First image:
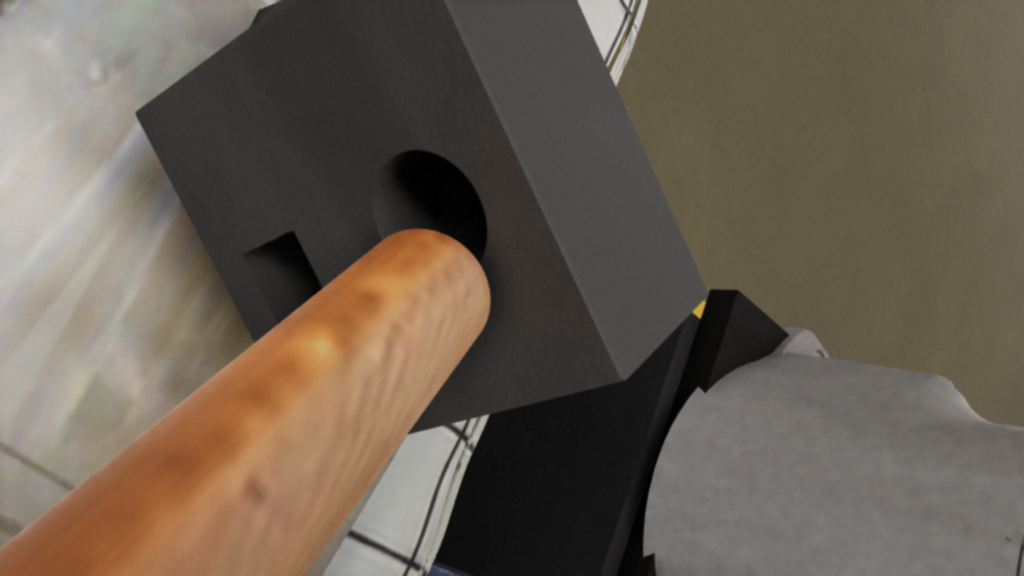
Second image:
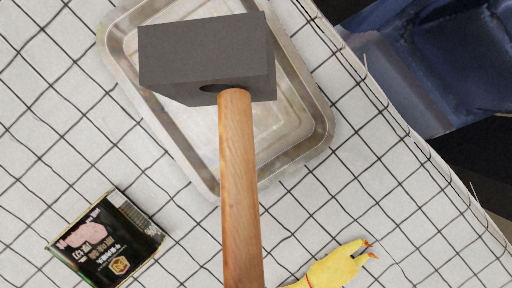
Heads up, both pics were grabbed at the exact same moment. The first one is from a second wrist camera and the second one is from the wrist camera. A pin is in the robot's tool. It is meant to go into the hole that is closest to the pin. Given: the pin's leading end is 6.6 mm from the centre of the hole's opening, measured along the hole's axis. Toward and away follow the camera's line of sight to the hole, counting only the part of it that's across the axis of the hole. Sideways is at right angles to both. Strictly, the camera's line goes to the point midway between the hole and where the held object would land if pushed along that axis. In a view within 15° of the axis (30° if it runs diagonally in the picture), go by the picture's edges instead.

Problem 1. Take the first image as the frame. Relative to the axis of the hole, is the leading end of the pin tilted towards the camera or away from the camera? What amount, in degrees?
17 degrees away

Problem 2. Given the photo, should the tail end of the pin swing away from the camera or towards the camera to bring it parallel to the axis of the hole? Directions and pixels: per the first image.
away

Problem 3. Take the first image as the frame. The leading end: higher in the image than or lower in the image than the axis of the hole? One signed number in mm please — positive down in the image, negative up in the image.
12
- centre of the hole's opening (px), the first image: x=427, y=218
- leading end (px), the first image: x=426, y=292
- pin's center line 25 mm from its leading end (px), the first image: x=380, y=341
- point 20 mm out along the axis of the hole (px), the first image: x=362, y=253
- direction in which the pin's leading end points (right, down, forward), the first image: [0.24, -0.33, 0.91]
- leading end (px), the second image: x=234, y=96
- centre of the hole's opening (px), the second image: x=217, y=88
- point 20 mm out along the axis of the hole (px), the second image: x=218, y=114
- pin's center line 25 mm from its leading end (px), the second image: x=235, y=125
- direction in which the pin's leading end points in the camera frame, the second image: [-0.07, -0.93, 0.35]
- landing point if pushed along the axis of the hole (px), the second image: x=233, y=87
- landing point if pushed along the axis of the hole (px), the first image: x=446, y=279
